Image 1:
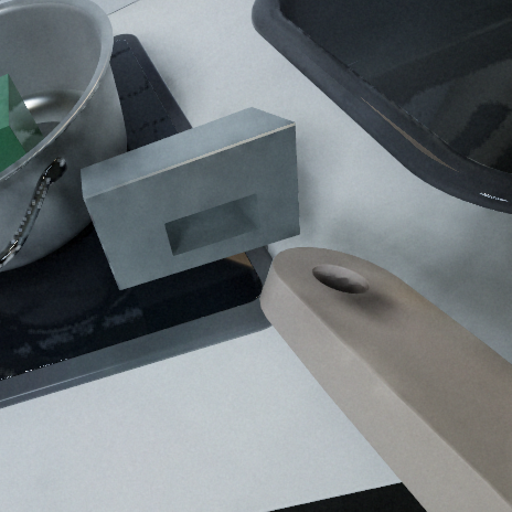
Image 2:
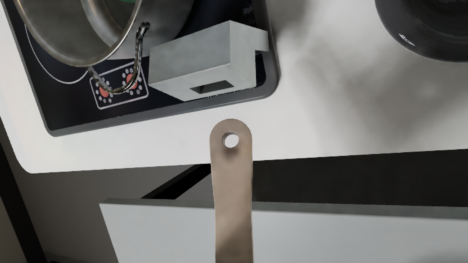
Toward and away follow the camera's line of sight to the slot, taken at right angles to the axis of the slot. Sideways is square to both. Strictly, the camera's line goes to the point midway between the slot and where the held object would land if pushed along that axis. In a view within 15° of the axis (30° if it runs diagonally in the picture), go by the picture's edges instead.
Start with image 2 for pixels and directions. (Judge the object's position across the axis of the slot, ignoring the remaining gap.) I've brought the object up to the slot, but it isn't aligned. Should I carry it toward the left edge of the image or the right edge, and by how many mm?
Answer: The left edge, 9.1 mm
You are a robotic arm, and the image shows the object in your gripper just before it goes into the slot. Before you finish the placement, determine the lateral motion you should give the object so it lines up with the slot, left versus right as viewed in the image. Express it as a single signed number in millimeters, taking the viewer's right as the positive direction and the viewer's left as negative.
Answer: -9.1 mm
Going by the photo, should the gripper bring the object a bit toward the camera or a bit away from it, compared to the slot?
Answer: A bit away from the camera, 2.3 mm.
